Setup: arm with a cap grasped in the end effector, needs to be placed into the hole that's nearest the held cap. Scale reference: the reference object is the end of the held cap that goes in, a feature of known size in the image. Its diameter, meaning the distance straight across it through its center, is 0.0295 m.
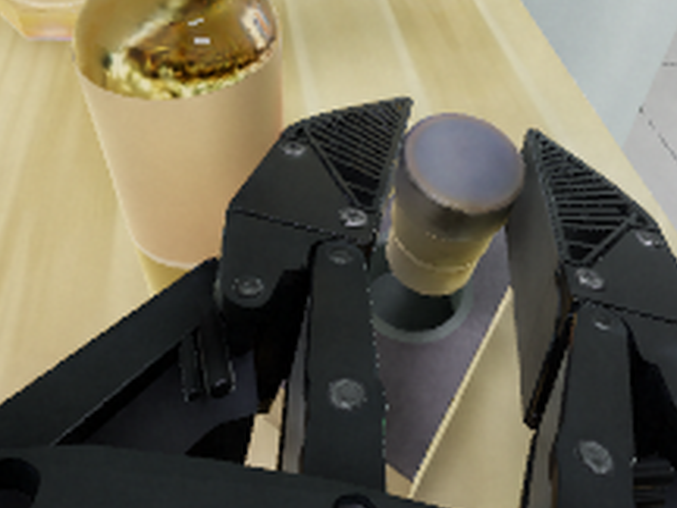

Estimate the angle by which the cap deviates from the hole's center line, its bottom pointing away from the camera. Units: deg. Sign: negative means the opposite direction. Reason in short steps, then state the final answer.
If it were straight, the cap would be seen about 32° from end-on
It's seen about 34° from end-on
Its top leans 34 - 32 = 2° farther from the camera, so its bottom points closer to the camera
Final answer: -2
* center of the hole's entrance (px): (413, 280)
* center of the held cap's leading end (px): (430, 254)
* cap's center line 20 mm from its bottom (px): (443, 214)
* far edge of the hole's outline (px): (423, 236)
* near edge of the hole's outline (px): (402, 331)
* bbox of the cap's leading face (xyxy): [386, 216, 473, 296]
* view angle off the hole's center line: 30 degrees
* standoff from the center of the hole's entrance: 16.7 mm
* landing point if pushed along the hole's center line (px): (423, 283)
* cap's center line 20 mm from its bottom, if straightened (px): (438, 214)
